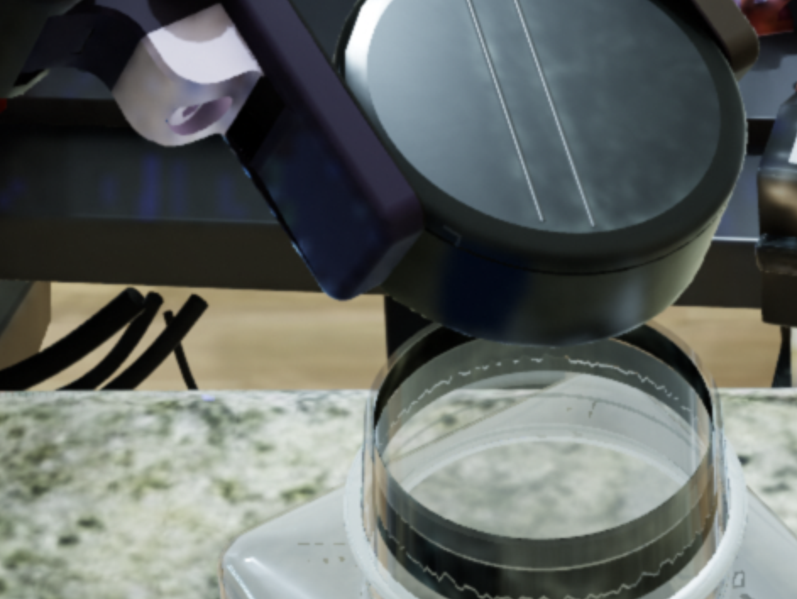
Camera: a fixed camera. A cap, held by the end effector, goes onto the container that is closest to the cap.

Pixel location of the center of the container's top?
[542, 415]
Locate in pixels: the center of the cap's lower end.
[511, 183]
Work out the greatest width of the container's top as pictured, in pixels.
363
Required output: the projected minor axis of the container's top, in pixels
252
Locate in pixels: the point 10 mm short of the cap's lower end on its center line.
[528, 135]
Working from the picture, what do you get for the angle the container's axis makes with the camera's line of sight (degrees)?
46
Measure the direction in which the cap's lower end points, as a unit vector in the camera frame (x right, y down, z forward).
[-0.20, 0.63, 0.75]
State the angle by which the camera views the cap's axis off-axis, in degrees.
41
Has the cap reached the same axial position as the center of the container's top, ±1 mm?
No
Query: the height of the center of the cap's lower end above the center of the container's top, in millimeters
28.0
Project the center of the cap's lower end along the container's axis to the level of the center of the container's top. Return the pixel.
[516, 337]
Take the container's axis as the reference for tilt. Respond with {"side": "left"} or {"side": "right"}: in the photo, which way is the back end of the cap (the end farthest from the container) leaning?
{"side": "right"}
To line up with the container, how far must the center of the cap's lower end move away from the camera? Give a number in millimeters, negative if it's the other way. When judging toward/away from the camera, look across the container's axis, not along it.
-15.5
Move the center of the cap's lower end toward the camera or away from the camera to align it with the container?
Toward
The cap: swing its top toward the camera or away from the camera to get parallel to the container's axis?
Away
